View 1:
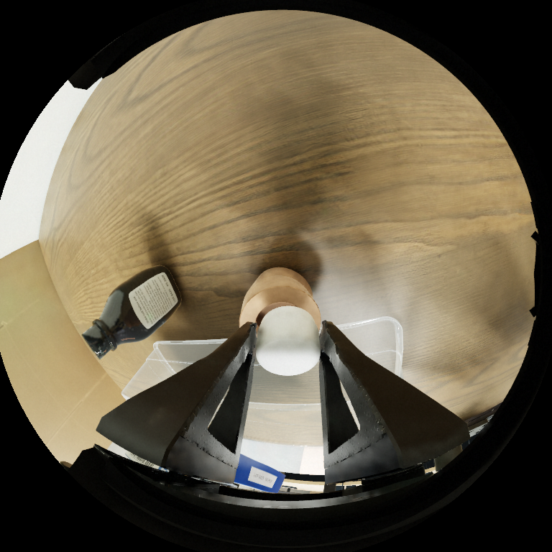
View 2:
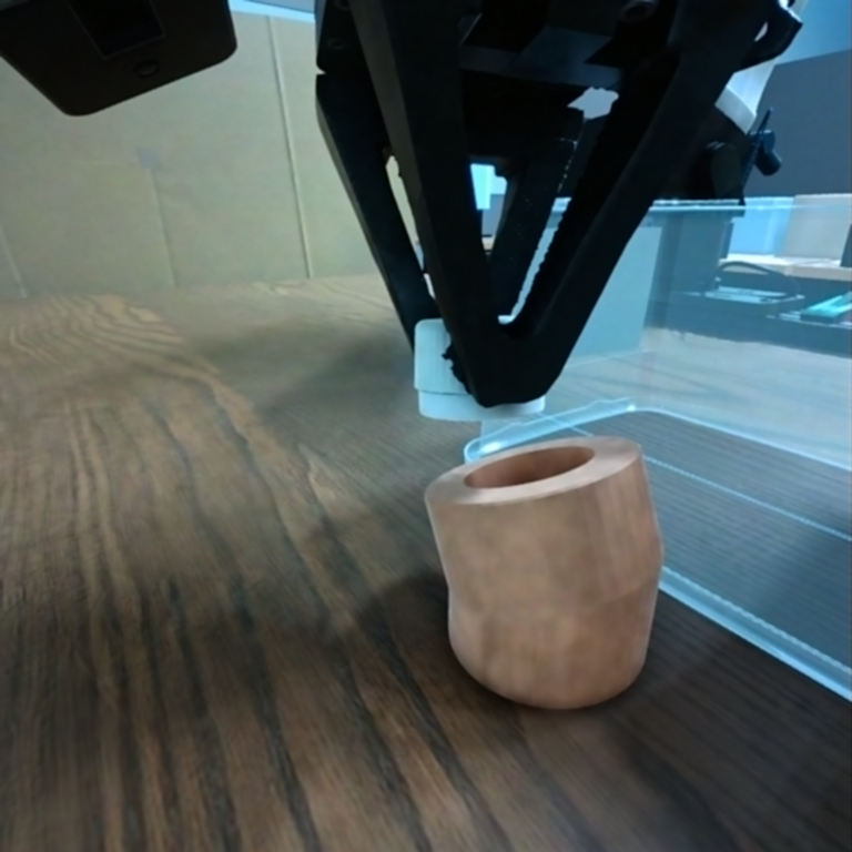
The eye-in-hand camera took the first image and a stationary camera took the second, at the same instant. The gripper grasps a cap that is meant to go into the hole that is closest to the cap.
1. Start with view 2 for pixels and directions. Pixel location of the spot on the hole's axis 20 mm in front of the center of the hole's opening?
(507, 384)
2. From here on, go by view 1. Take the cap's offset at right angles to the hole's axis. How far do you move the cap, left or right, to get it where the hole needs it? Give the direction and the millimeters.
4 mm left
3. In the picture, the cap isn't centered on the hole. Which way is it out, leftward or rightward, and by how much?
Rightward, 4 mm
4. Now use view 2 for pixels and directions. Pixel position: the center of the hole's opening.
(527, 466)
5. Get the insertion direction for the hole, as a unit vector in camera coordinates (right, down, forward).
[0.26, 0.96, 0.11]
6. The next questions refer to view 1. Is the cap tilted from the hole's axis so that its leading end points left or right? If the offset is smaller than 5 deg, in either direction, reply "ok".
right
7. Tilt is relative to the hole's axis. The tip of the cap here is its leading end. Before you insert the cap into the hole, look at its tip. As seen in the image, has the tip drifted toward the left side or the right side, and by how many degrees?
The right side, 9 degrees
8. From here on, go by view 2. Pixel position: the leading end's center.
(481, 410)
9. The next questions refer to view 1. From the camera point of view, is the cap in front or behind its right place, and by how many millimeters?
In front, 6 mm
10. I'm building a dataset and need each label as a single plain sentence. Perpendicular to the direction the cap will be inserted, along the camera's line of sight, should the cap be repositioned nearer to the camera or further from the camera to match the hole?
It should be repositioned further from the camera.
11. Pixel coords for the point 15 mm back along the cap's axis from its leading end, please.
(288, 348)
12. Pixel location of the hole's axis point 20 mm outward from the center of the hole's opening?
(284, 343)
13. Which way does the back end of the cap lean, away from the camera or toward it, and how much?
Away from the camera, 10 degrees.
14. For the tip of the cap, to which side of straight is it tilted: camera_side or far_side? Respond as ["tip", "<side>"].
["tip", "camera_side"]
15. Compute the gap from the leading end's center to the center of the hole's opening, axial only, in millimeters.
16
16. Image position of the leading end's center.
(288, 328)
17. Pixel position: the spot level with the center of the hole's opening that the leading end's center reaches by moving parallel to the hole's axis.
(284, 315)
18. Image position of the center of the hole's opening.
(280, 325)
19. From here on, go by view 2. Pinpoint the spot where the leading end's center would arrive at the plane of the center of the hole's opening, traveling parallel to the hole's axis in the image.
(497, 473)
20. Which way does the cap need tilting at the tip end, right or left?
Right
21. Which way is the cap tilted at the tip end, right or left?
Left
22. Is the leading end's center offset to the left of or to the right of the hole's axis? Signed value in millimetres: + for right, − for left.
-7
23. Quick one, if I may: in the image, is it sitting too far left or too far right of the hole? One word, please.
left
